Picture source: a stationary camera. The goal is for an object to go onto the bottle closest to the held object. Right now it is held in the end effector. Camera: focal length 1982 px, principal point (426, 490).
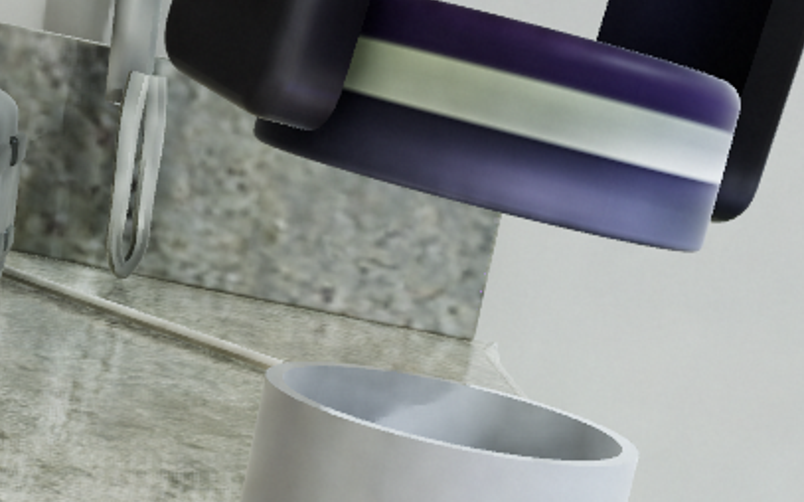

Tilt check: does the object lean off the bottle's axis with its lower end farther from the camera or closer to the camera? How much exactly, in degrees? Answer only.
closer, 1°
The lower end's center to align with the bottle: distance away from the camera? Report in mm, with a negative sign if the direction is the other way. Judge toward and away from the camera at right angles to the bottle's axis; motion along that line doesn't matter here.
1
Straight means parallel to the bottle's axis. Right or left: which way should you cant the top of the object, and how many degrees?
Left, 2 degrees
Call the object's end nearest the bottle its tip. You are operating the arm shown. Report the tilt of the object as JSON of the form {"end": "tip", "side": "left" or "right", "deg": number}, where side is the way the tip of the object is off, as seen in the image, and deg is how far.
{"end": "tip", "side": "left", "deg": 2}
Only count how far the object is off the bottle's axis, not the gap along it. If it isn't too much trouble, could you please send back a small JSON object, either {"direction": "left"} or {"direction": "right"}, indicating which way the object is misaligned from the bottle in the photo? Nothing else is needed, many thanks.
{"direction": "left"}
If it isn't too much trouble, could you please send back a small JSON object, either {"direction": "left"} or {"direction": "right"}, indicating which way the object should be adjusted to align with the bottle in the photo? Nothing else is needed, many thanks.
{"direction": "right"}
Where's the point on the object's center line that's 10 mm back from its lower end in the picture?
(506, 80)
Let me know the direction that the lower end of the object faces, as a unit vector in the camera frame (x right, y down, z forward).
[-0.25, 0.95, 0.19]
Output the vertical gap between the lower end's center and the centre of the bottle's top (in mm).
19 mm
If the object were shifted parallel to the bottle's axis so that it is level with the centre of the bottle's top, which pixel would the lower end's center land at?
(430, 407)
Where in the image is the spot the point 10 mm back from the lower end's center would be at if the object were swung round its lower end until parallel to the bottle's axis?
(502, 79)
